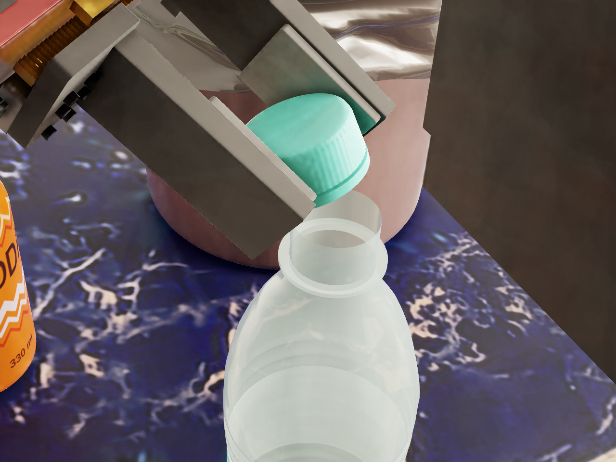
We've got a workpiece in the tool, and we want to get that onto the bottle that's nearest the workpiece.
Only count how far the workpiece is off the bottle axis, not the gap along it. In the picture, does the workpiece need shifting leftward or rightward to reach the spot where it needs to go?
It needs shifting rightward.

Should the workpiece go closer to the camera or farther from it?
Closer

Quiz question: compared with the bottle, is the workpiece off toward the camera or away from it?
Away from it

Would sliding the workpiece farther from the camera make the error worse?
Yes

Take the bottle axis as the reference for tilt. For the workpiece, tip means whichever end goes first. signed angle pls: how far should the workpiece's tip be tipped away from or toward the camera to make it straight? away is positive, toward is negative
+6°

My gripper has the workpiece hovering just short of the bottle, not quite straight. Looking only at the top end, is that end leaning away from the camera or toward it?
Away from the camera.

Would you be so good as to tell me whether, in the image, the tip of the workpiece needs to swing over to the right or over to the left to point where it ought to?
It needs to swing 21° over to the left.

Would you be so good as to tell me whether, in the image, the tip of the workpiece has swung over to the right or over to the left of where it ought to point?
It has swung 21° over to the right.
